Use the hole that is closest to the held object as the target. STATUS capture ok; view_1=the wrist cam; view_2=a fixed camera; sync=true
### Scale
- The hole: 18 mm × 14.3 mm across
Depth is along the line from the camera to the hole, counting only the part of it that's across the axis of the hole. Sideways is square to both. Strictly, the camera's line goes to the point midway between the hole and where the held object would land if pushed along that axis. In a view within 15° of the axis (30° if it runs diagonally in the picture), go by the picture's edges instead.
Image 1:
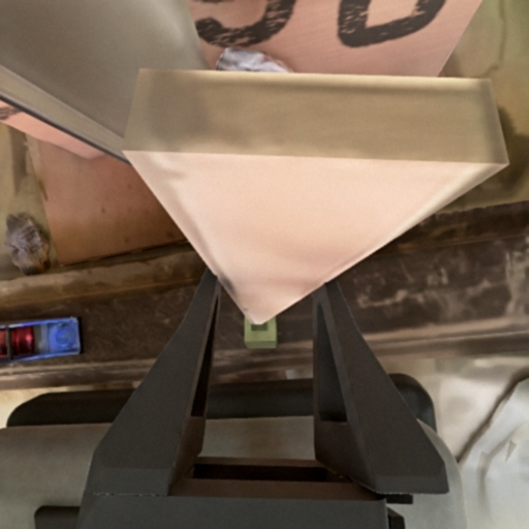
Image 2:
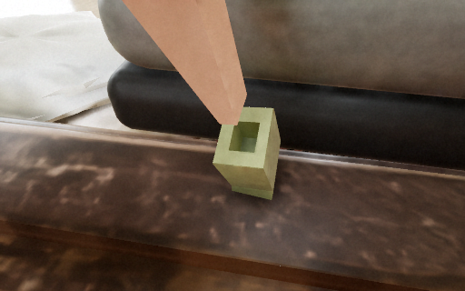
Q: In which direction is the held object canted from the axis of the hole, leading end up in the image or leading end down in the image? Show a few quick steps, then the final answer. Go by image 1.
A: Leading end at (256, 313)
50 mm back along its center line: (259, 302)
If it were straight, that would be at (253, 295)
The difference has a component of 6.4 px down in the image
At about 1.44 px/mm, that's 6.4 / 1.44 = 4.4 mm
Its tail end leans asin(4.4 / 50) = 5° that way, so its leading end points up in the image
Answer: up
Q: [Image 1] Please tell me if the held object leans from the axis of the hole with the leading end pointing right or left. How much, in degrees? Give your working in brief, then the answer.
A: Leading end at (256, 313)
50 mm back along its center line: (259, 302)
If it were straight, that would be at (253, 295)
The difference has a component of 6.2 px right
At about 1.49 px/mm, that's 6.2 / 1.49 = 4.2 mm
Its tail end leans asin(4.2 / 50) = 5° that way, so its leading end points left
Answer: left, 5 degrees
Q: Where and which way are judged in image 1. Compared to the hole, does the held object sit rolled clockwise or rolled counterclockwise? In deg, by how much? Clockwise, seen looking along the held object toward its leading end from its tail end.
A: clockwise, 3 degrees
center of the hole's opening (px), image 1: (259, 320)
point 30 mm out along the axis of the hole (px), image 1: (257, 312)
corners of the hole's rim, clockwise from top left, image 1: (251, 310), (266, 310), (267, 330), (251, 330)
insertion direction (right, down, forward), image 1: [0.02, 0.39, 0.92]
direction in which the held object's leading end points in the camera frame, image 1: [-0.06, 0.30, 0.95]
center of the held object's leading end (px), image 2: (233, 109)
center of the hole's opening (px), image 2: (244, 136)
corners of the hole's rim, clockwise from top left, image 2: (235, 121), (260, 122), (254, 152), (228, 150)
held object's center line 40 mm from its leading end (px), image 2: (197, 36)
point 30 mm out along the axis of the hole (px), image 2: (230, 106)
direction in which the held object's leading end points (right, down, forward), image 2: [0.30, 0.50, 0.81]
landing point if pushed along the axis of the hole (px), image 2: (245, 135)
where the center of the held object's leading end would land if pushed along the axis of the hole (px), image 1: (258, 320)
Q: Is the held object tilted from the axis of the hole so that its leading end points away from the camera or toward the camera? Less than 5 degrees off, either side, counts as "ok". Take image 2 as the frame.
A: toward
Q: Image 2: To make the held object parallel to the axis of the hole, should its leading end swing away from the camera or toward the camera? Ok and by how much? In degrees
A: away, 7 degrees
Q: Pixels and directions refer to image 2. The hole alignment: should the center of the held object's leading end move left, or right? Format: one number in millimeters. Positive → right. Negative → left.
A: -0.8
